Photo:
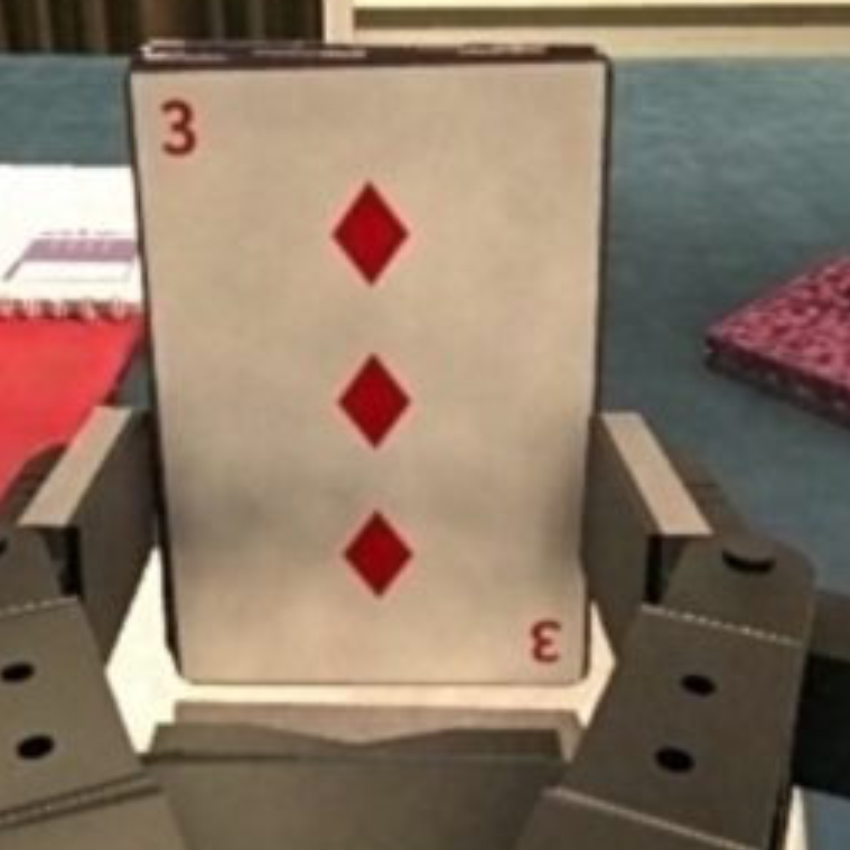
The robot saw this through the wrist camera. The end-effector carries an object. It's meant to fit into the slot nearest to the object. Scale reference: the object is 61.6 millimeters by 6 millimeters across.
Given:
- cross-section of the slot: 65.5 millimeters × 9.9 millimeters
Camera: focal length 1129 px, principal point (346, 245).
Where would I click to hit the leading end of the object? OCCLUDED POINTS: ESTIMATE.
(375, 674)
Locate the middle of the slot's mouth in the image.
(379, 729)
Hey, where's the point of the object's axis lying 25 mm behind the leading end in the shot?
(373, 523)
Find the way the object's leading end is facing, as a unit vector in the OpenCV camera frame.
[0.02, 0.96, 0.29]
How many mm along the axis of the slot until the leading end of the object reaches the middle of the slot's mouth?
14.3 mm
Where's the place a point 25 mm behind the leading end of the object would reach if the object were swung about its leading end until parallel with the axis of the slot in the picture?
(374, 534)
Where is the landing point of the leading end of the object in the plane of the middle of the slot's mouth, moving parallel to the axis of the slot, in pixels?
(376, 747)
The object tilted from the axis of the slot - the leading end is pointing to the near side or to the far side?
Near side
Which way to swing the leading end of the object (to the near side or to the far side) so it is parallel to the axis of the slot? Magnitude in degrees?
6° to the far side
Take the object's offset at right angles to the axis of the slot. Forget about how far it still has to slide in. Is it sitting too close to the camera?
Yes
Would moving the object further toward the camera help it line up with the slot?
No
